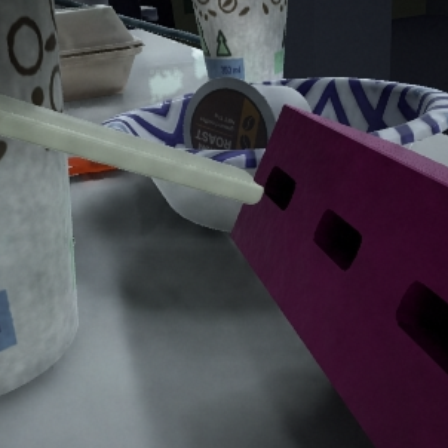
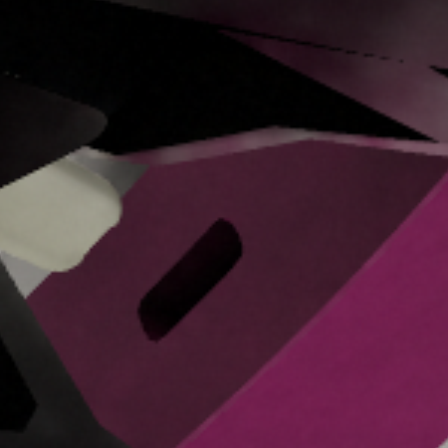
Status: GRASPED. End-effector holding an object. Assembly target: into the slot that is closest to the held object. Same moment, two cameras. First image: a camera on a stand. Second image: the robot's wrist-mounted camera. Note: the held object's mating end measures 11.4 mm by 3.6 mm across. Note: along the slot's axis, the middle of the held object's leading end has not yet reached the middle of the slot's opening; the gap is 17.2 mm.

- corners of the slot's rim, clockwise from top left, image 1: [326, 205], [365, 237], [347, 274], [311, 239]
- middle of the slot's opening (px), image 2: [189, 280]
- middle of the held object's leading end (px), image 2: [95, 235]
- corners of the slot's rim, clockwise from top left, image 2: [225, 210], [248, 251], [151, 349], [133, 306]

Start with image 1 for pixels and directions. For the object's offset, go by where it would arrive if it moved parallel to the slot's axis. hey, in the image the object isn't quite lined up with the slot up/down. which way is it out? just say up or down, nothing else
up

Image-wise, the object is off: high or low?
High
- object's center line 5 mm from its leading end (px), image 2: [57, 216]
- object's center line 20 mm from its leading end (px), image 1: [143, 155]
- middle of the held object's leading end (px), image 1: [255, 188]

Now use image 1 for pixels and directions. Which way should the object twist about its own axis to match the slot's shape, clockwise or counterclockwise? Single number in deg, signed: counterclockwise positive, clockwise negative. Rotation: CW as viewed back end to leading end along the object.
1
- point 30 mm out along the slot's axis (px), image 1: [179, 191]

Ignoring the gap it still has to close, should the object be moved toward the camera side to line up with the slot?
Yes

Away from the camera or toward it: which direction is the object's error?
Away from the camera.
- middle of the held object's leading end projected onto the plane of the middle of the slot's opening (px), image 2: [211, 292]
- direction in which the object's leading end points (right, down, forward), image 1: [0.93, 0.26, 0.28]
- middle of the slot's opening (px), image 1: [336, 238]
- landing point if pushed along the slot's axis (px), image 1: [340, 215]
